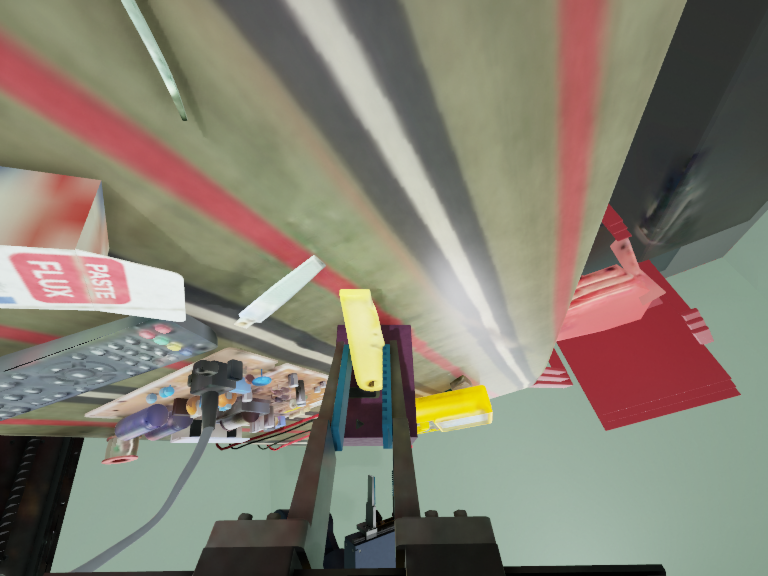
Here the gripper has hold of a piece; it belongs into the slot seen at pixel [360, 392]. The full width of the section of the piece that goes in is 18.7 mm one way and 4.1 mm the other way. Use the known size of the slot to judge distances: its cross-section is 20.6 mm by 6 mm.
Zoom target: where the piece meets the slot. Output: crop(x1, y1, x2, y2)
crop(350, 320, 450, 420)
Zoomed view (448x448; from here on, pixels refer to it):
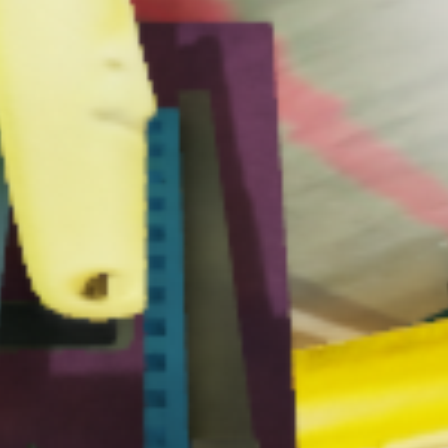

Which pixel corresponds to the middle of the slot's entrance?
(45, 325)

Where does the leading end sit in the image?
(105, 308)

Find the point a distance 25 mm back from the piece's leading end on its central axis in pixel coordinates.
(89, 216)

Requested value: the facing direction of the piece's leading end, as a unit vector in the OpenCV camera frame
[0.06, 0.69, 0.72]

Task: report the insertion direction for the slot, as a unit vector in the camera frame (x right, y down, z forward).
[-0.02, 0.54, 0.84]

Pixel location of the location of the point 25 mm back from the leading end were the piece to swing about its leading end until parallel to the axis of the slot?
(103, 255)

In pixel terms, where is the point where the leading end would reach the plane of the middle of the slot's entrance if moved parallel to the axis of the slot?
(106, 320)

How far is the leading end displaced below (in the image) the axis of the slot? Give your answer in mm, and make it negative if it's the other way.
-1

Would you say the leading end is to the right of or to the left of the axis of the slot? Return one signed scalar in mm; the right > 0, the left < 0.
9

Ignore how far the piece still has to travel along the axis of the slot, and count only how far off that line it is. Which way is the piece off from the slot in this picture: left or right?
right

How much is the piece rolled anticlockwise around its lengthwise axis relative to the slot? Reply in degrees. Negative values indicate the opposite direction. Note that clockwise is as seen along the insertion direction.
1

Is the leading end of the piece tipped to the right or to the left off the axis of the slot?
Right

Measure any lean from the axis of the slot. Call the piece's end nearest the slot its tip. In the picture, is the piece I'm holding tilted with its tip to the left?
No

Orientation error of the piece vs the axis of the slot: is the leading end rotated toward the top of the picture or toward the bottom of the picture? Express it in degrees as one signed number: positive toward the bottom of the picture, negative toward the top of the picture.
12

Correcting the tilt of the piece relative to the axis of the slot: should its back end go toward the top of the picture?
No
